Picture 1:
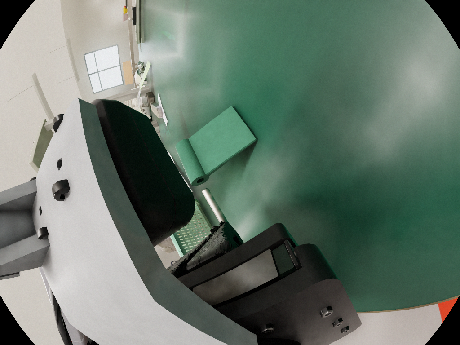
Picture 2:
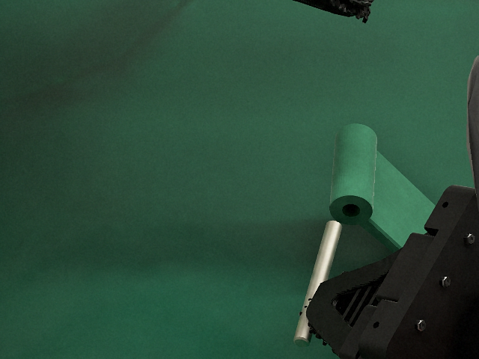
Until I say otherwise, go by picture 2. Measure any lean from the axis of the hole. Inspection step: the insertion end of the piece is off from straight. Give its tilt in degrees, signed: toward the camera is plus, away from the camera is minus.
6.8°
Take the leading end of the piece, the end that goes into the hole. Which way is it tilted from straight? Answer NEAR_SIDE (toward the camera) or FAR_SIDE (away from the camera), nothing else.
NEAR_SIDE
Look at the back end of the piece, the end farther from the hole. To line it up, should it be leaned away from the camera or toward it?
Toward it
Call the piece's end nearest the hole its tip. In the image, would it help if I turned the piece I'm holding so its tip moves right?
No
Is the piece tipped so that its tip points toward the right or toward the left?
Its tip points toward the right.
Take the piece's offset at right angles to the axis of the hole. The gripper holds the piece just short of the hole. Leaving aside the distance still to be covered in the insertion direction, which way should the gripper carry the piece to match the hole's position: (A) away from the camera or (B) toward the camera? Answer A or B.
B
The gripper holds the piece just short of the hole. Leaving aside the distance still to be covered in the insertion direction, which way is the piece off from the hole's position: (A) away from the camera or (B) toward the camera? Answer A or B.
A
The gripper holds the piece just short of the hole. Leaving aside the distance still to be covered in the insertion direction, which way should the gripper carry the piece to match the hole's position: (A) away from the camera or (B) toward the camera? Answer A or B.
B
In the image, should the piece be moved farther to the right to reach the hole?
Yes
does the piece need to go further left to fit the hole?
no
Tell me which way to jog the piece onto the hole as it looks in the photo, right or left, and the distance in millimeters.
Right, 6 millimeters
